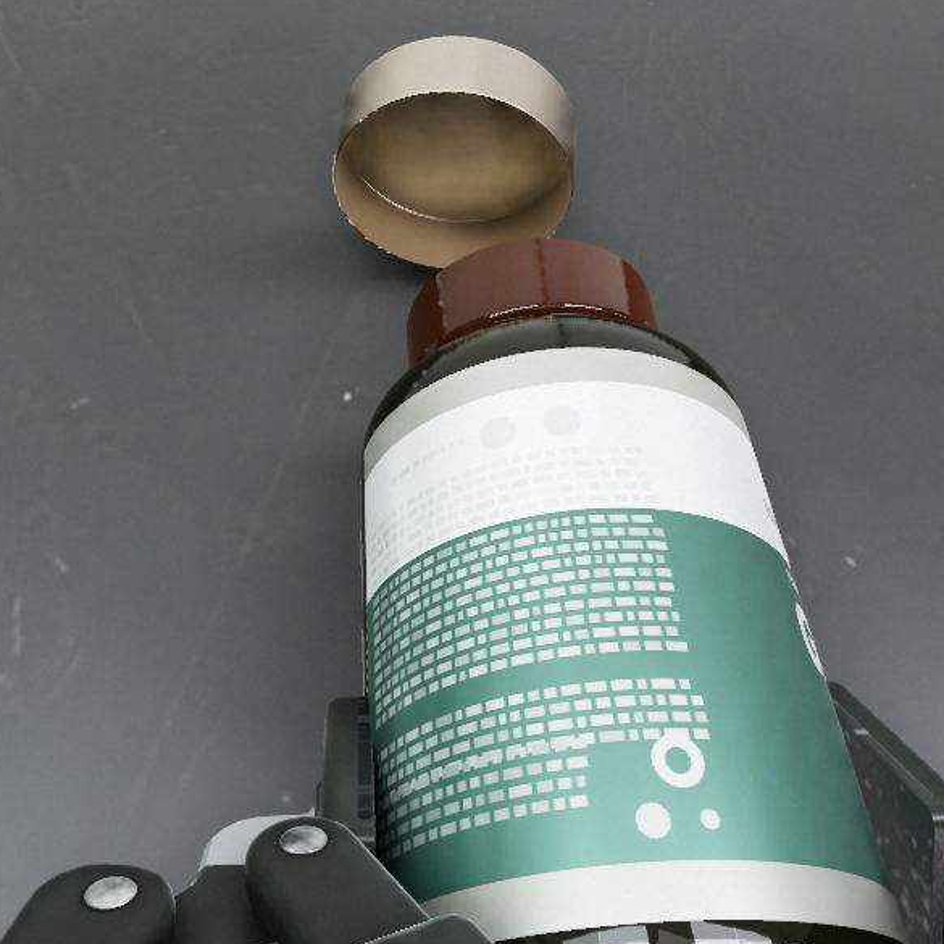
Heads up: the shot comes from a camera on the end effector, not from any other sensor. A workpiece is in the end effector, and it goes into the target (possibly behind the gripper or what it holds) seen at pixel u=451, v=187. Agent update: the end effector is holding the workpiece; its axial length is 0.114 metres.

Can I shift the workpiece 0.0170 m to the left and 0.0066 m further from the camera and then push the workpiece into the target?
Not yet. Swing the workpiece's back end 8 degrees to the left, pivoting on its leading end. Then make that move, and slide it straight in.
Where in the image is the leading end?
(528, 326)
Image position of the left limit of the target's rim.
(334, 181)
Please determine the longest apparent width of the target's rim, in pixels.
235 px
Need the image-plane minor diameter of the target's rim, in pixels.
173 px
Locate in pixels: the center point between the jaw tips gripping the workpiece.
(575, 733)
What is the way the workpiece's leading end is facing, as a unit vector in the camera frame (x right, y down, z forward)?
[-0.03, -0.75, 0.66]
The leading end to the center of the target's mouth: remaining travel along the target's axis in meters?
0.0436 m
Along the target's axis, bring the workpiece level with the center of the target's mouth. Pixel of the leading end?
(532, 169)
